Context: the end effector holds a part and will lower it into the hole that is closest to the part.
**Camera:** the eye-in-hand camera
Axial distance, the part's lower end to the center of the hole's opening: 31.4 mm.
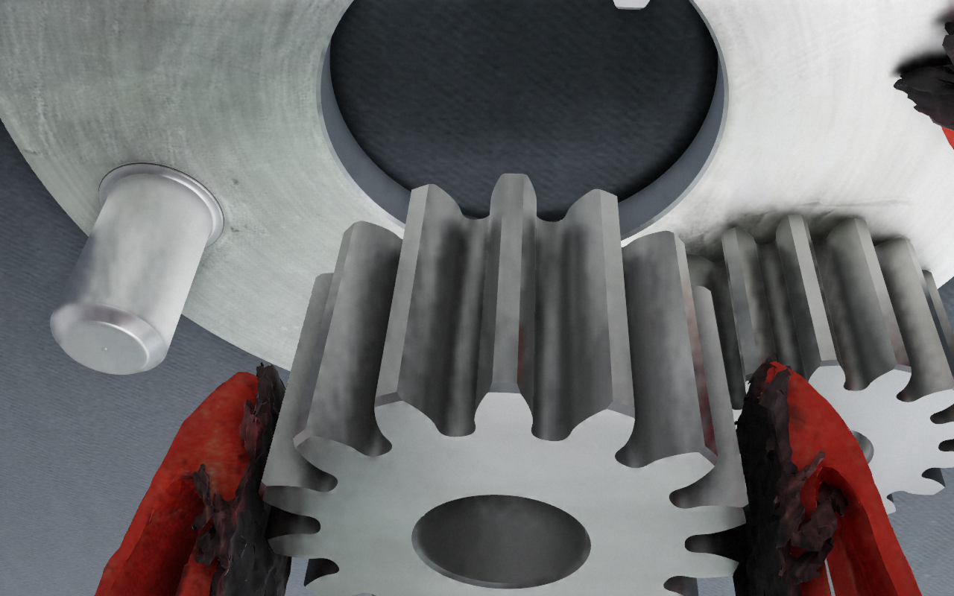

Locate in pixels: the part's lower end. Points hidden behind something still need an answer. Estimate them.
x=510, y=331
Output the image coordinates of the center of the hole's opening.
x=519, y=121
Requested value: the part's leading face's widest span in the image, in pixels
397
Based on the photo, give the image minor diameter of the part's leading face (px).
275
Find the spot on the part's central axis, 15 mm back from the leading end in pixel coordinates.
x=505, y=445
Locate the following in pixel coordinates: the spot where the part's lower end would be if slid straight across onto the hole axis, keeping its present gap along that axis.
x=509, y=311
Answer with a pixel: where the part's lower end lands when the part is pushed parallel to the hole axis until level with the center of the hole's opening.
x=519, y=141
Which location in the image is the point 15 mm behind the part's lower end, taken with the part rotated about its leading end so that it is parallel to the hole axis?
x=504, y=452
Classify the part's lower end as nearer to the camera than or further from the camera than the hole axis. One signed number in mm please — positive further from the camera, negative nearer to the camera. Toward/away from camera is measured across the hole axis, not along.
3.3
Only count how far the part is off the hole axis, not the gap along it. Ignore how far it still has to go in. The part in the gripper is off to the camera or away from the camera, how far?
Away from the camera, 3.3 mm.
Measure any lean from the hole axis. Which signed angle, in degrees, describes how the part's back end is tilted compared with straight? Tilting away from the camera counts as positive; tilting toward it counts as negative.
-5°
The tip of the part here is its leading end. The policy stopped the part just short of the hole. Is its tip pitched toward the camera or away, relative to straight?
Its tip is pitched away from the camera.
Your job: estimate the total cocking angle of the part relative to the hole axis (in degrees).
5
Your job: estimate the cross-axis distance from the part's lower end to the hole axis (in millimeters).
3.3
